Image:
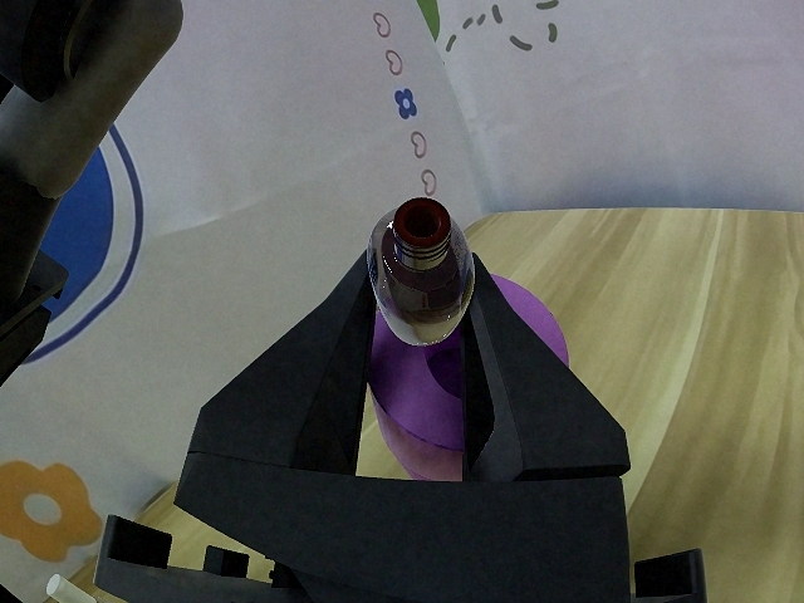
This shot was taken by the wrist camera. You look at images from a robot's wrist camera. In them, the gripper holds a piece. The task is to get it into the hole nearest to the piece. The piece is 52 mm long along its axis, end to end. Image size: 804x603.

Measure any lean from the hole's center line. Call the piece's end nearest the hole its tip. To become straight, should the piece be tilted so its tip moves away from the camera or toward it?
It should be tilted so its tip moves toward the camera.
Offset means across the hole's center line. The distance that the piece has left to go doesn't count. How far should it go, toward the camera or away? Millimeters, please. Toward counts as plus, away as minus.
+12.5 mm
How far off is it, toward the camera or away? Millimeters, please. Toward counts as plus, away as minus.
-12.5 mm
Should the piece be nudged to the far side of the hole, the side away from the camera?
No
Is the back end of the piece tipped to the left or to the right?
right
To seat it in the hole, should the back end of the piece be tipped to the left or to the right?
left
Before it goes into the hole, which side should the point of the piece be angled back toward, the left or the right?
It should be angled back toward the right.
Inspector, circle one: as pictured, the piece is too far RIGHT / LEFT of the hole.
Left
